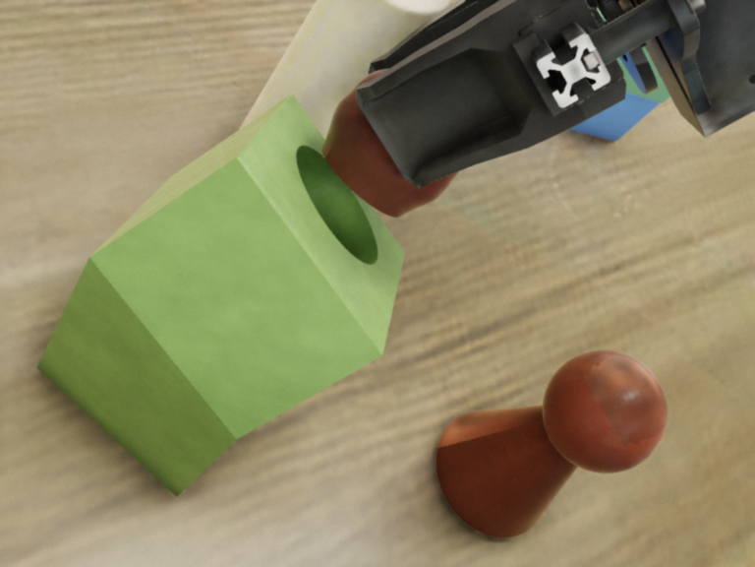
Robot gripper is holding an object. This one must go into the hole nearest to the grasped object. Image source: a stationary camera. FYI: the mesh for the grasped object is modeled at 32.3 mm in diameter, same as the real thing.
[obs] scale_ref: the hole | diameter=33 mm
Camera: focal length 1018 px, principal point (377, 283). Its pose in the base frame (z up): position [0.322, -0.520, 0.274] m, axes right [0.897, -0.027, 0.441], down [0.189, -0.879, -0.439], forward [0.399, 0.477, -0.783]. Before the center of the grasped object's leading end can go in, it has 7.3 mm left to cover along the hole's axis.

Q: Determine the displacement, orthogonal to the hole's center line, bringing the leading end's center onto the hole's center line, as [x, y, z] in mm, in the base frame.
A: [-0.7, -3.5, 1.7]
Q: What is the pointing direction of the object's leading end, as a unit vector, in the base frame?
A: [-0.32, -0.43, -0.84]
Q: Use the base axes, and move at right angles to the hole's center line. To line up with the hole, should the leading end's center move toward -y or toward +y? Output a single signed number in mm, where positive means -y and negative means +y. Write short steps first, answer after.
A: Move toward the bottom of the picture ≈ 1.7 mm, along [0.68, -0.71, -0.20]
Move away from the viewer ≈ -3.6 mm, along [0.52, 0.65, -0.55]
y: 1.7 × -0.71 + -3.6 × 0.65 = -3.5 mm
=> +3.5
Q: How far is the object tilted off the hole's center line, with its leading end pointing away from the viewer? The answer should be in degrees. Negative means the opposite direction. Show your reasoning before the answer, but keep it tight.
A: If it were straight, the object would be seen about 75° from end-on
It's seen about 75° from end-on
Its rear end leans 75 - 75 = 0°
=> 0
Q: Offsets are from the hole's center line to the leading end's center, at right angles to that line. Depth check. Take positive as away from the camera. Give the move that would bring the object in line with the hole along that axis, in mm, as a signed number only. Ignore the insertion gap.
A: -3.6
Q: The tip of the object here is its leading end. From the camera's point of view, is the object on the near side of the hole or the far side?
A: The far side.
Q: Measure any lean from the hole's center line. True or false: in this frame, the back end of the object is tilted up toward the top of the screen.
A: True
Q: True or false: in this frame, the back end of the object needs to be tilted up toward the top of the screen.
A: False
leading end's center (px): (362, 180)
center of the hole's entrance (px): (338, 204)
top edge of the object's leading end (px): (323, 143)
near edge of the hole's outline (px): (320, 216)
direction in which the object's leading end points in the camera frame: [-0.65, 0.69, 0.33]
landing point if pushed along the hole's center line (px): (338, 196)
